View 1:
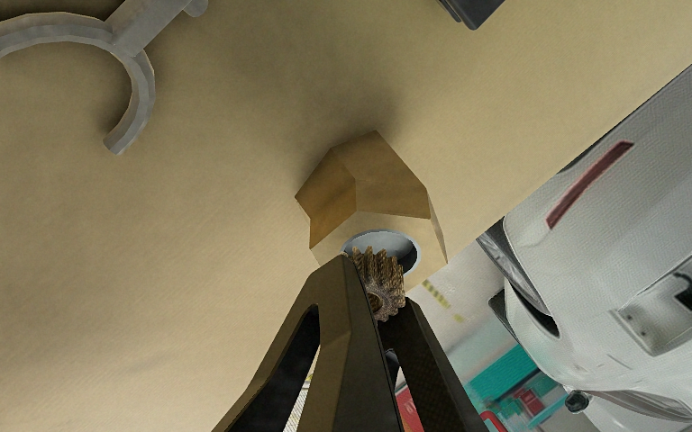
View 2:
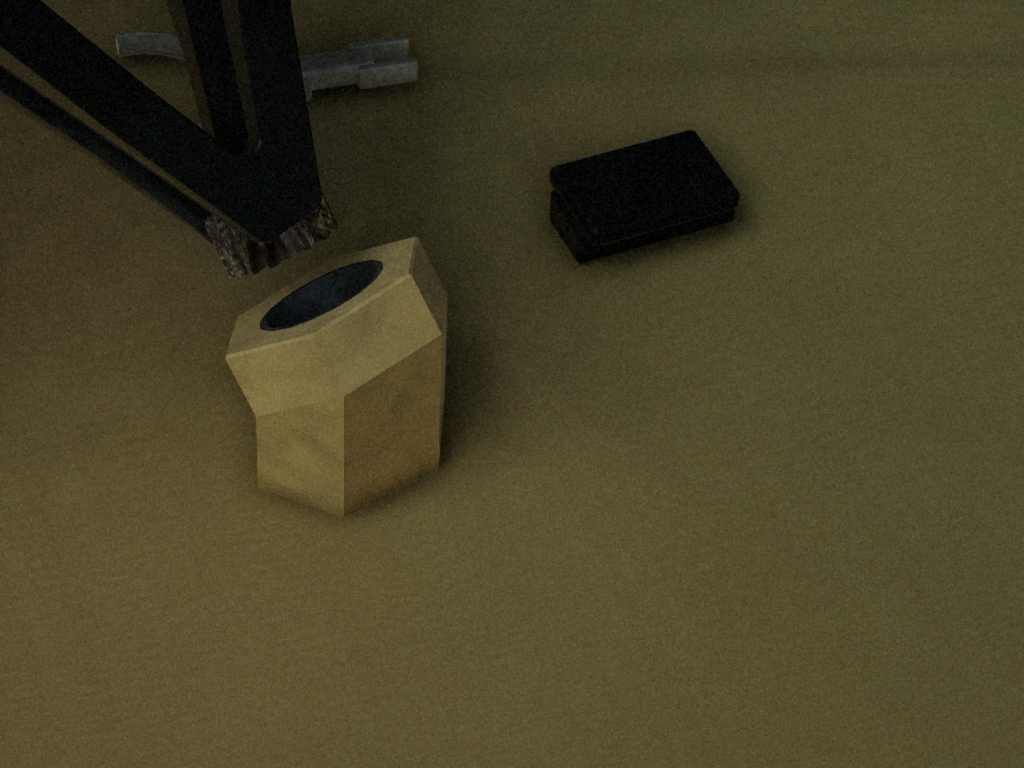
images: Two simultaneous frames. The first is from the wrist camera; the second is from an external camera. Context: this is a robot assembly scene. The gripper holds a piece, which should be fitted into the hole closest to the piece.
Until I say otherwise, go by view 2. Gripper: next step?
Swing the piece's rear end 4.7 degrees toward the camera, pivoting on its leading end. Shift the piece 2.3 mm right and 5.2 mm toward the camera. Then guide it straight in.
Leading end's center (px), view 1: [364, 273]
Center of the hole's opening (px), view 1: [379, 257]
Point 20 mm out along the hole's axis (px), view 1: [383, 314]
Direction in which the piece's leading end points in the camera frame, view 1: [0.00, -0.64, 0.76]
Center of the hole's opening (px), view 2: [321, 295]
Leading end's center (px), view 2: [283, 251]
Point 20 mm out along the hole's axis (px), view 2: [269, 195]
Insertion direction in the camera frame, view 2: [0.43, 0.85, 0.30]
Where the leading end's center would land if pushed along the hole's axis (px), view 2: [306, 294]
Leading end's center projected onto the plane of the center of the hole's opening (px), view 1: [363, 250]
